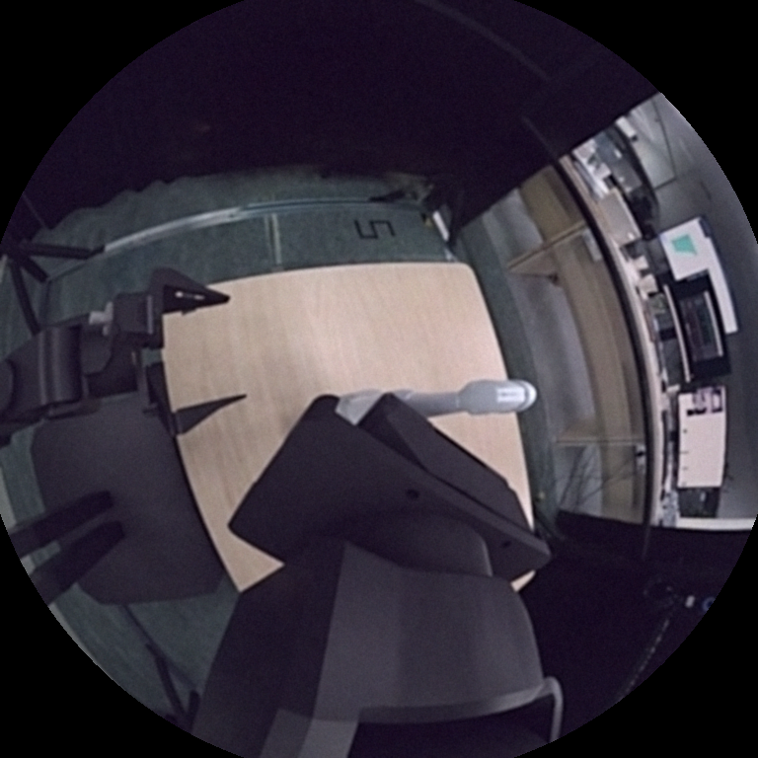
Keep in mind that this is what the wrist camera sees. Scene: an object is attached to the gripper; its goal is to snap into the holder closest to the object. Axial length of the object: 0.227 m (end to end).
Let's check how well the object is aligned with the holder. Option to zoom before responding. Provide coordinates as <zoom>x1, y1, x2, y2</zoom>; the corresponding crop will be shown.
<zoom>290, 330, 420, 460</zoom>
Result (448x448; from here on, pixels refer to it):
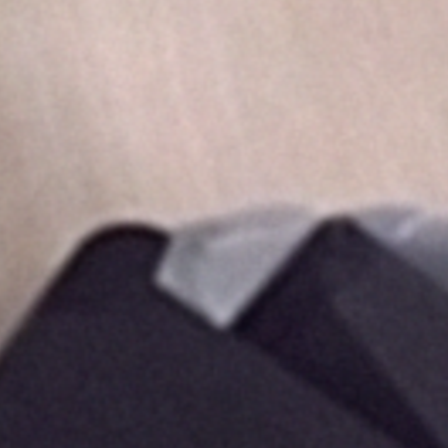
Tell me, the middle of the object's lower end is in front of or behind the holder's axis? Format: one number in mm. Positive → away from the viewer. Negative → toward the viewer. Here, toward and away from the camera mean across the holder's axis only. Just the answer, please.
-2.6
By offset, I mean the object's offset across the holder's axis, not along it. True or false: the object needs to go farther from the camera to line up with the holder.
True
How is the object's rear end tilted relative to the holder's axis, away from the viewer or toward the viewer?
toward
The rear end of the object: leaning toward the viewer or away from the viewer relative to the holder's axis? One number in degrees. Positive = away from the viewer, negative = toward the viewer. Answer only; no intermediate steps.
-6
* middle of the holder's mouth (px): (241, 279)
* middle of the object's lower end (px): (236, 279)
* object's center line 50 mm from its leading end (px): (280, 276)
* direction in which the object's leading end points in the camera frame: [-0.29, 0.13, 0.95]
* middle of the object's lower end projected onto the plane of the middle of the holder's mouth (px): (233, 280)
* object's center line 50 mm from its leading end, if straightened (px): (300, 272)
